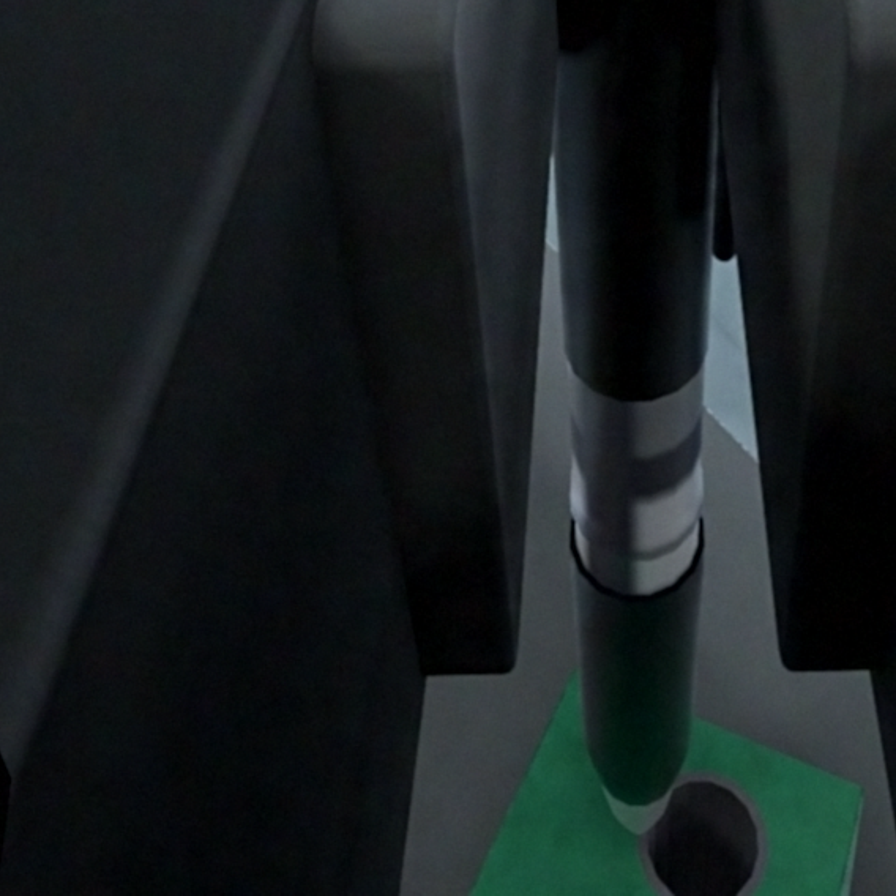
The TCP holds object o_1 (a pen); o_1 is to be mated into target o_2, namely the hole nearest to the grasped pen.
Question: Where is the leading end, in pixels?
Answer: [638, 820]
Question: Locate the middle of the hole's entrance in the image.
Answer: [702, 840]
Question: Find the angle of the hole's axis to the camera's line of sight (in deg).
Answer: 28
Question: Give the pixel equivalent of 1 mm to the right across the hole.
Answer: 9.6
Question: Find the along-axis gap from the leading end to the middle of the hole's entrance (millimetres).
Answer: 4
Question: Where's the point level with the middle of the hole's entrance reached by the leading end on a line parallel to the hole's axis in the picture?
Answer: [637, 845]
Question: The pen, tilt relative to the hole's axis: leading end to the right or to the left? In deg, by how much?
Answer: 0 deg
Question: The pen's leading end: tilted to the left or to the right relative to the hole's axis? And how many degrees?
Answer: 0 deg
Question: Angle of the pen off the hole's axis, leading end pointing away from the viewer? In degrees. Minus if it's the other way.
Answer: 8
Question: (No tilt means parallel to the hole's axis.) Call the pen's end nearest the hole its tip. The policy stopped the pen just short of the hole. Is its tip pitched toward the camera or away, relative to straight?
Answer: Its tip is pitched away from the camera.
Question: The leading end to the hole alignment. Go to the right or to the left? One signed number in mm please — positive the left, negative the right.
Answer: -7
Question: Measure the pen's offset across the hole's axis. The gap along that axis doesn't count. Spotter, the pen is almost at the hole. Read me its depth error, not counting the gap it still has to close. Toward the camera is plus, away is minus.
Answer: +1 mm
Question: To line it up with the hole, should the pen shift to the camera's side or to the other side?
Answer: the other side
